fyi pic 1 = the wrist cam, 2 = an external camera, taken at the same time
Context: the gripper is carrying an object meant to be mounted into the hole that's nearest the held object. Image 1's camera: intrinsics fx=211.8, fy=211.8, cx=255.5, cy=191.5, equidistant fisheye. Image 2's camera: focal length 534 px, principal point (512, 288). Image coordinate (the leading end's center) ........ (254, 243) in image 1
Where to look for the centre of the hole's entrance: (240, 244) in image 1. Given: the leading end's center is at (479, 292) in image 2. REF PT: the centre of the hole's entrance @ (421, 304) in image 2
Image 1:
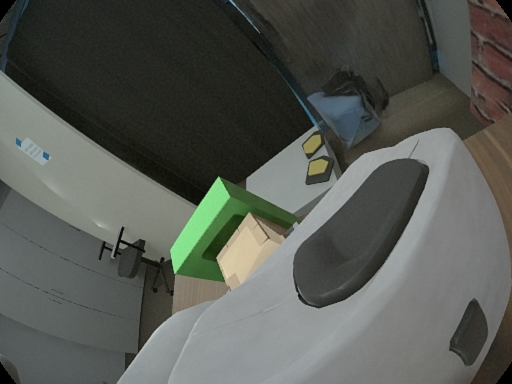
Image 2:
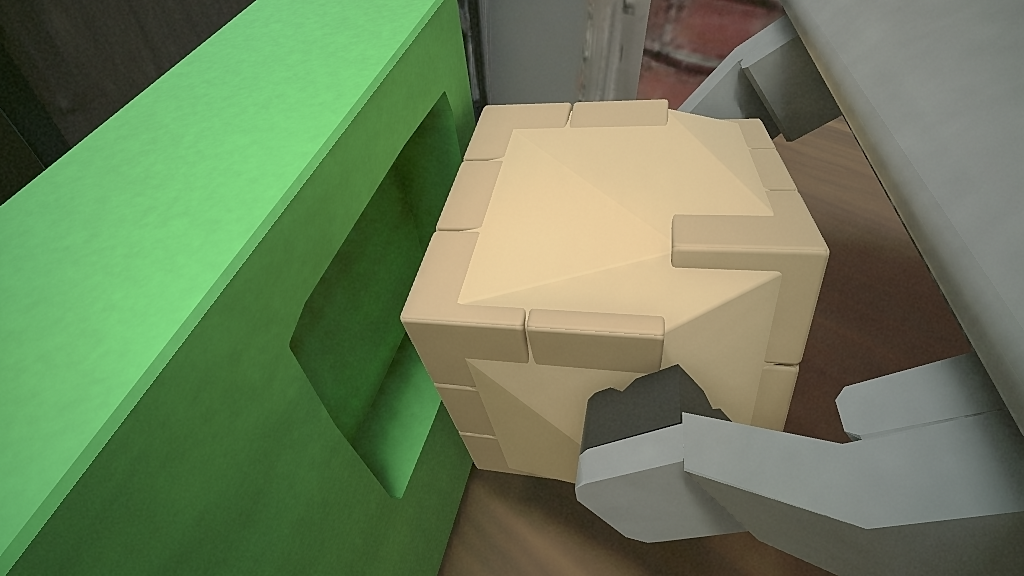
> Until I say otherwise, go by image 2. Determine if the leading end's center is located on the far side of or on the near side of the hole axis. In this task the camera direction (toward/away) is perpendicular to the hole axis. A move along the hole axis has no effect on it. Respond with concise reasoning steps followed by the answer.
Image 2: leading end at (479, 292), hole at (421, 304)
Image 1: leading end at (254, 243), hole at (240, 244)
Let g be the gap along the axis, d the offset away from image 2's camera, and s the offset downward in image 2
s ≈ -4.2 mm
In image 2 it looks 11.4 mm out along the axis: 0.93 g + 0.37 d + 0.01 s = 11.4
In image 1 it looks 12.3 mm across the axis (right is positive): 0.94 d - 0.33 s = 12.3
Solving: g = 7.7 mm, d = 11.6 mm
Answer: far side

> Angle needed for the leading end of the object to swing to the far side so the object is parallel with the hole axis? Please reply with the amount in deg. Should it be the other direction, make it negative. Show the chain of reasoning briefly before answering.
Leading end at (479, 292)
50 mm back along its center line: (733, 306)
If it were straight, that would be at (730, 333)
The difference has a component of 1.1 px to the near side
At about 1.0 px/mm, that's 1.1 / 1.0 = 1.1 mm
Its rear end leans asin(1.1 / 50) = 1° that way, so its leading end points to the far side
Answer: -1

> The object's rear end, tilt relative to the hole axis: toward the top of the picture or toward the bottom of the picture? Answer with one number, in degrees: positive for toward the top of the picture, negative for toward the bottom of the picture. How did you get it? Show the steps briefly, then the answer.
Leading end at (479, 292)
50 mm back along its center line: (733, 306)
If it were straight, that would be at (730, 333)
The difference has a component of 27.0 px toward the top of the picture
At about 5.29 px/mm, that's 27.0 / 5.29 = 5.1 mm
Its rear end leans asin(5.1 / 50) = 6° that way, so its leading end points toward the bottom of the picture
Answer: 6
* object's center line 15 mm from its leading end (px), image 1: (260, 254)
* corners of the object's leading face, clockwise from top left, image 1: (249, 211), (289, 230), (258, 268), (215, 257)
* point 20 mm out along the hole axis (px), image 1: (247, 259)
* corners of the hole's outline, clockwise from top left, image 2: (446, 78), (484, 285), (399, 509), (276, 348)
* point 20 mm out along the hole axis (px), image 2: (522, 321)
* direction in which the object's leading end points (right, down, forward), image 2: [-0.97, -0.05, 0.24]
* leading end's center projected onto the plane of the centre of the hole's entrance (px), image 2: (445, 287)
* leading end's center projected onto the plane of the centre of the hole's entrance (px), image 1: (251, 238)
